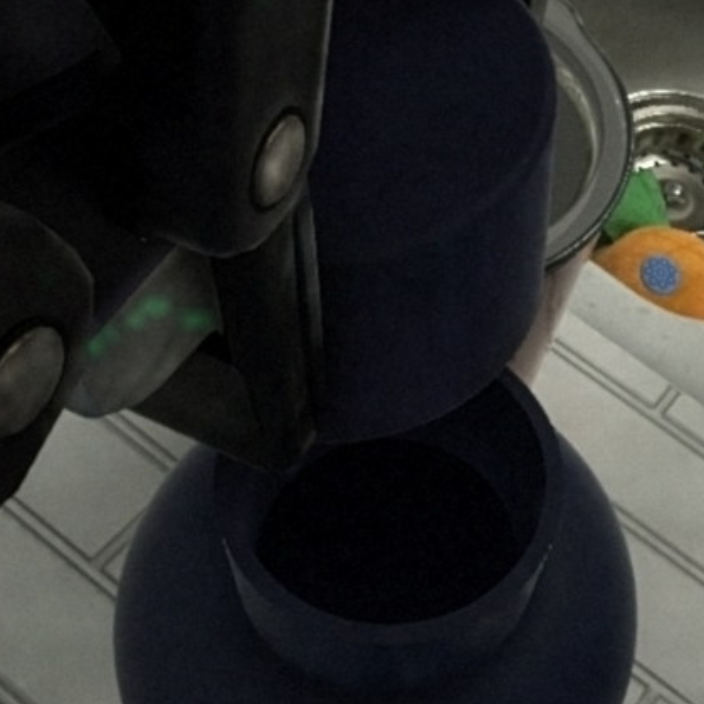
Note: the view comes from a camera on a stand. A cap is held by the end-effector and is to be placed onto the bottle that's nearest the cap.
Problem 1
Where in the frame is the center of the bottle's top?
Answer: (393, 473)
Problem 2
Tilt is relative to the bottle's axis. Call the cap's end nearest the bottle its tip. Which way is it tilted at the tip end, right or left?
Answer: right
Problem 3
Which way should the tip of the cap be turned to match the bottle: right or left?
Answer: Left
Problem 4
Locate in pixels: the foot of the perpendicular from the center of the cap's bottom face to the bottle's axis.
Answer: (395, 432)
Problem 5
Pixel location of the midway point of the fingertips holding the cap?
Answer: (333, 239)
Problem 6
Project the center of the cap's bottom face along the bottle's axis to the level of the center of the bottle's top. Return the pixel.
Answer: (343, 318)
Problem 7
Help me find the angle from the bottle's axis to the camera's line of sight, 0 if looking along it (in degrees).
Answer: 24°
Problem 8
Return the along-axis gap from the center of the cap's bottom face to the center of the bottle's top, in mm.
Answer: 10 mm
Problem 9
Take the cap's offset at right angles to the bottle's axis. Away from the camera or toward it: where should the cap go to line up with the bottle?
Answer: Toward it
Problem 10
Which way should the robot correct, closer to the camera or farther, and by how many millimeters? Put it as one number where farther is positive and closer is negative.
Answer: -19 mm
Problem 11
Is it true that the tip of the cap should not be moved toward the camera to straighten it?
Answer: Yes
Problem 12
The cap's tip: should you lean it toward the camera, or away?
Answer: away
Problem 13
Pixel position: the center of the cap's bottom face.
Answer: (342, 269)
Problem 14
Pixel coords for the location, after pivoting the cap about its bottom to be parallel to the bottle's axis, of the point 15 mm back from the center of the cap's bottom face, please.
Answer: (339, 178)
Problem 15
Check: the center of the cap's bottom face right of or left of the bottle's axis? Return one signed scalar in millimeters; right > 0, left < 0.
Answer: -5
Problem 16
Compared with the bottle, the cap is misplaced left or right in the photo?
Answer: Left
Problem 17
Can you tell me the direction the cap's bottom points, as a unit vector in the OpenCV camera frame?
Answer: [-0.07, 0.53, 0.85]
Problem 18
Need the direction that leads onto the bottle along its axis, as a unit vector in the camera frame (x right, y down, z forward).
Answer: [-0.16, 0.48, 0.86]
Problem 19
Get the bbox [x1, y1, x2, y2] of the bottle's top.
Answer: [214, 327, 563, 642]
